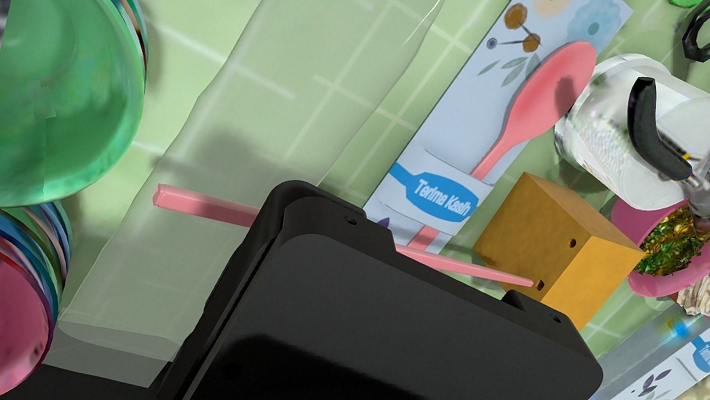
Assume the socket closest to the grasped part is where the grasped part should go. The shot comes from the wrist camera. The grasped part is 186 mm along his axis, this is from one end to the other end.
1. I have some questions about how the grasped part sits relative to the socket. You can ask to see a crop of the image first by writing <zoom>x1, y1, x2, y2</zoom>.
<zoom>470, 230, 570, 330</zoom>
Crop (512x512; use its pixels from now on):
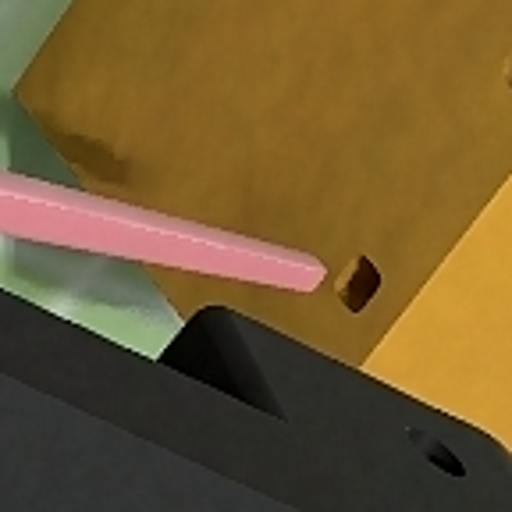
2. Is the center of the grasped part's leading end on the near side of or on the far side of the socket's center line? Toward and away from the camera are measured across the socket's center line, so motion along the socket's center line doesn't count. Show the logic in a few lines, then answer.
Leading end at [309, 273], socket at [357, 283]
Gap along the axis ≈ 10.4 mm
Pushed straight in, it lands at [384, 291]
Its miss has a component of 27.6 px to the near side
Scale that way ≈ 7.98 px/mm
Offset = 27.6 / 7.98 = 3.5 mm
So: Near side
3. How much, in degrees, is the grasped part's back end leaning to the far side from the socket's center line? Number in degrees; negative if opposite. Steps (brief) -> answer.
If it were straight, the grasped part would be seen about 43° from end-on
It's seen about 36° from end-on
Its back end leans 43 - 36 = 7° to the near side, so its leading end points to the far side
So: -7
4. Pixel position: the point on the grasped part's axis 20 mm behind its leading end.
[179, 242]
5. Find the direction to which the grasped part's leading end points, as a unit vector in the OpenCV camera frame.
[0.79, 0.23, 0.57]
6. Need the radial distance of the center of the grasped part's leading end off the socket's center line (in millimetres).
3.5 mm
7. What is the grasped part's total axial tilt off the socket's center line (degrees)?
8 degrees
